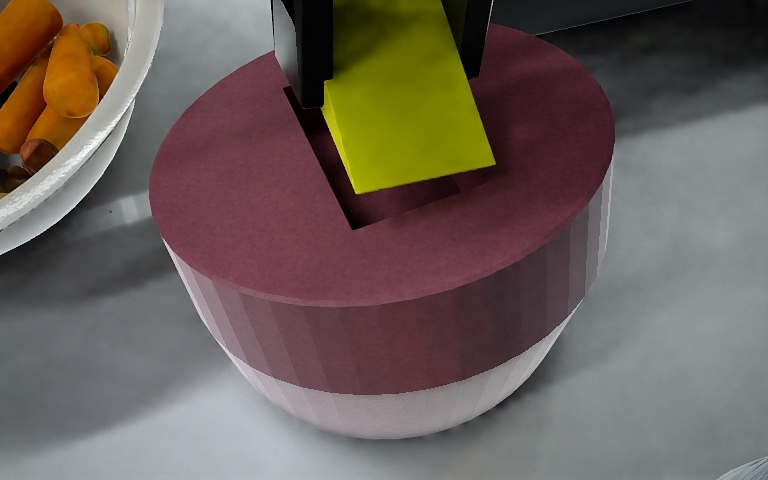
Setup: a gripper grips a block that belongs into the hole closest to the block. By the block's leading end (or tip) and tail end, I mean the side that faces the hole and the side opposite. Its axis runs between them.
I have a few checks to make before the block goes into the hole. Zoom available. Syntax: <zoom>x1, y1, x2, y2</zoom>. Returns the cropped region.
<zoom>160, 0, 550, 390</zoom>
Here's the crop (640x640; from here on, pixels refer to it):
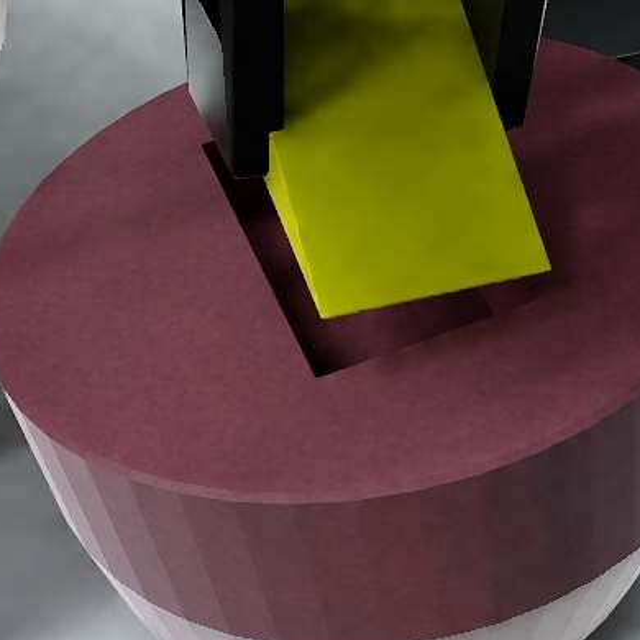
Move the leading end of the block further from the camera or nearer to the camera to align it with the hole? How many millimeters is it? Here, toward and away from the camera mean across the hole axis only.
further, 2.0 mm
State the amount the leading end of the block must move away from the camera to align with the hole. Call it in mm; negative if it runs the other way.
2.0
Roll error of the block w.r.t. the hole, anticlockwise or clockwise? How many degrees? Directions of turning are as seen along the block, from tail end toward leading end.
clockwise, 2°
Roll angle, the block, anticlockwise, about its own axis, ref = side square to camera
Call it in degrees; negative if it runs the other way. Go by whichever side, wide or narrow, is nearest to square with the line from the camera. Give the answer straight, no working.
20
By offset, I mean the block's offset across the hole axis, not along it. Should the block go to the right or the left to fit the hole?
It should go to the left.
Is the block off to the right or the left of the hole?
It's off to the right.
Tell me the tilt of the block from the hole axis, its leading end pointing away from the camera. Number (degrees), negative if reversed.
8
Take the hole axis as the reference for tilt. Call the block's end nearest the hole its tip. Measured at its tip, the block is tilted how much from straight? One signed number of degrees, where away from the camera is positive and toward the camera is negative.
+8°
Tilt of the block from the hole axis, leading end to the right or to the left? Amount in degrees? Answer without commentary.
left, 10°
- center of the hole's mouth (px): [352, 213]
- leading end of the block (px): [361, 140]
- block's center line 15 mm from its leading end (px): [366, 46]
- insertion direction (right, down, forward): [0.15, 0.72, 0.68]
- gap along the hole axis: 12.7 mm
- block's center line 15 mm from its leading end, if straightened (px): [344, 39]
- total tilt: 13°
